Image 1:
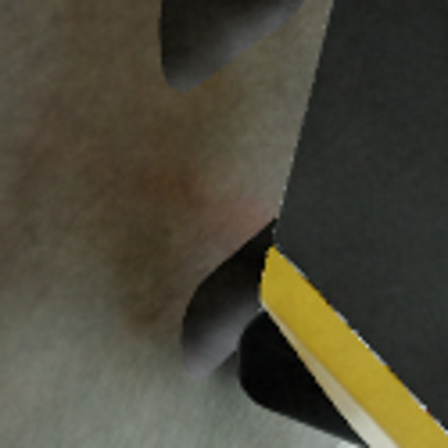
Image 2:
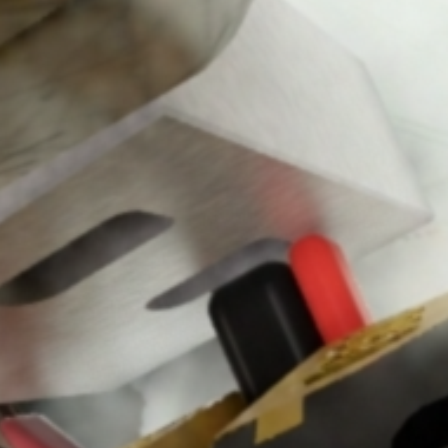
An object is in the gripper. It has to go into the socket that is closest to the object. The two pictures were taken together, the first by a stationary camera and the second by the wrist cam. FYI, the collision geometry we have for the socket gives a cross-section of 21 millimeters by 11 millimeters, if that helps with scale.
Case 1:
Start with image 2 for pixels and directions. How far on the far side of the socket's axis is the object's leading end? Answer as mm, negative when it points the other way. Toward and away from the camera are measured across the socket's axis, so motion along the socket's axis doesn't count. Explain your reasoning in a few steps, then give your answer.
Image 2: leading end at [267, 262], socket at [215, 276]
Image 1: leading end at [280, 314], socket at [248, 290]
Let g be the gap along the axis, d the offset away from image 2's camera, and s the offset to the right in image 2
s ≈ 7.0 mm
In image 2 it looks 1.0 mm out along the axis: 0.97 g + 0.25 d - 0.01 s = 1.0
In image 1 it looks 1.0 mm across the axis (down is positive): 0.94 d - 0.35 s = 1.0
Solving: g = 0.2 mm, d = 3.7 mm
So: 3.7
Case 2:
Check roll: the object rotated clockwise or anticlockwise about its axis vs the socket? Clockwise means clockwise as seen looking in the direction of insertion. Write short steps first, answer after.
Across its leading end, its midline runs from [210, 293] to [326, 230]
Matched to the socket, that would run from [212, 293] to [324, 230]
So it's rolled about 4° clockwise
So: Clockwise
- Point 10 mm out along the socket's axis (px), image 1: [341, 330]
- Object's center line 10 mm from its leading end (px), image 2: [295, 328]
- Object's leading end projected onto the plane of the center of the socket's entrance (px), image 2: [266, 261]
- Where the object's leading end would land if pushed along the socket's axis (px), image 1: [278, 314]
